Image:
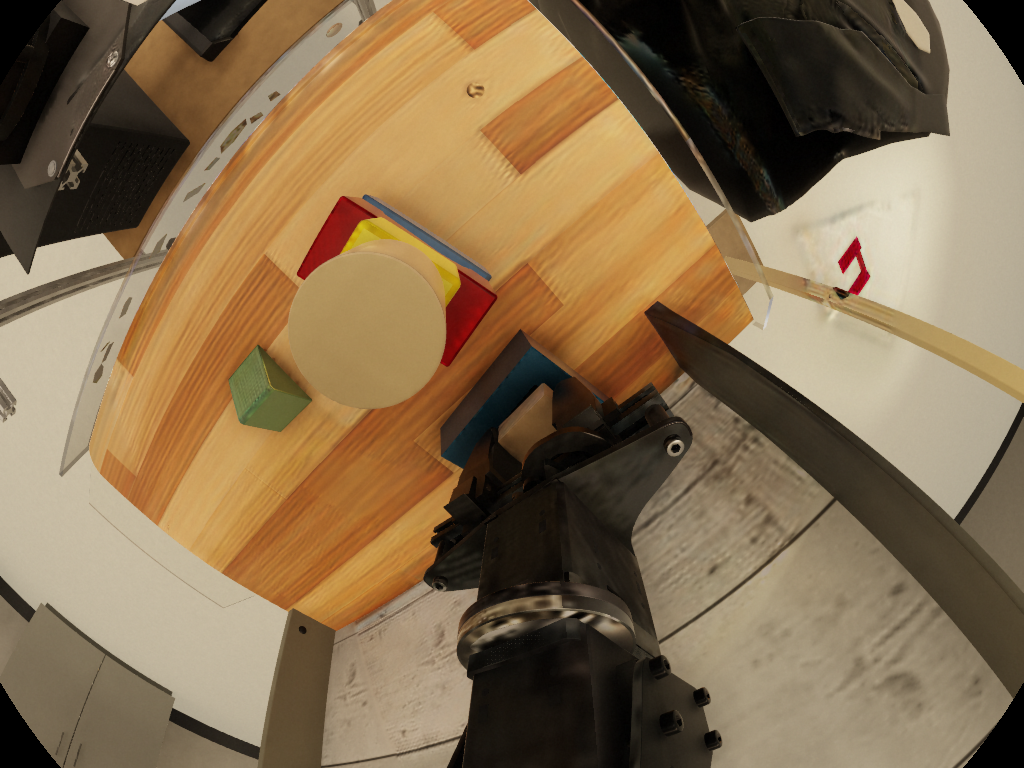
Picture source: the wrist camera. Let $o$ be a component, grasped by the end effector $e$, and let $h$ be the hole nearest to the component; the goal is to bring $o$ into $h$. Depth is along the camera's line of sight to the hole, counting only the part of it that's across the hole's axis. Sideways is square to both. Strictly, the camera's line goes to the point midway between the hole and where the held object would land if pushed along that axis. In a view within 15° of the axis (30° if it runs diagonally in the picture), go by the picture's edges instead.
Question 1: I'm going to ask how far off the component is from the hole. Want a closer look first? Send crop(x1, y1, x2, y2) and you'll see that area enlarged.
crop(440, 370, 620, 550)
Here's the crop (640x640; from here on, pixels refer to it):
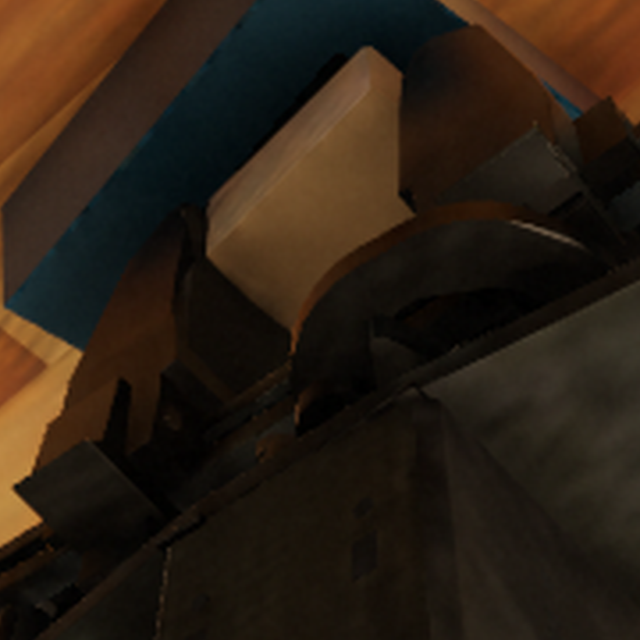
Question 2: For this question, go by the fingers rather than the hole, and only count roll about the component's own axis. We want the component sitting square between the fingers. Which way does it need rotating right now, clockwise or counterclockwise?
It needs rotating clockwise, by 8.4°.
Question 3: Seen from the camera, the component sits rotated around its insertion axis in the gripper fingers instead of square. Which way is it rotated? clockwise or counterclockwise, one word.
counterclockwise
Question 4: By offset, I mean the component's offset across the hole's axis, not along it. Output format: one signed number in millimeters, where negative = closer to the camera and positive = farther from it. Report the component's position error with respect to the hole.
-3
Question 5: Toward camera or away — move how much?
3 mm away from the camera.
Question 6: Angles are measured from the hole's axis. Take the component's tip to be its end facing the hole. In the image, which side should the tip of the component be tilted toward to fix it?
Left
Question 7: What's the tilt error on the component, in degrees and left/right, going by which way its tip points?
9.7° right
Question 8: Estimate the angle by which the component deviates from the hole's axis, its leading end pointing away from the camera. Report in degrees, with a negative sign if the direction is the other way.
5.7
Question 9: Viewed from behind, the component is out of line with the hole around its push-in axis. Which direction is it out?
Clockwise
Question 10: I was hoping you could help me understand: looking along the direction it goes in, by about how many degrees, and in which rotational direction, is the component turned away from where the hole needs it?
2.4° clockwise
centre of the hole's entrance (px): (349, 205)
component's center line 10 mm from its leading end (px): (374, 235)
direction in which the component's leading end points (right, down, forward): [0.03, -0.38, 0.92]
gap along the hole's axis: 5 mm
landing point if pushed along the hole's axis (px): (361, 175)
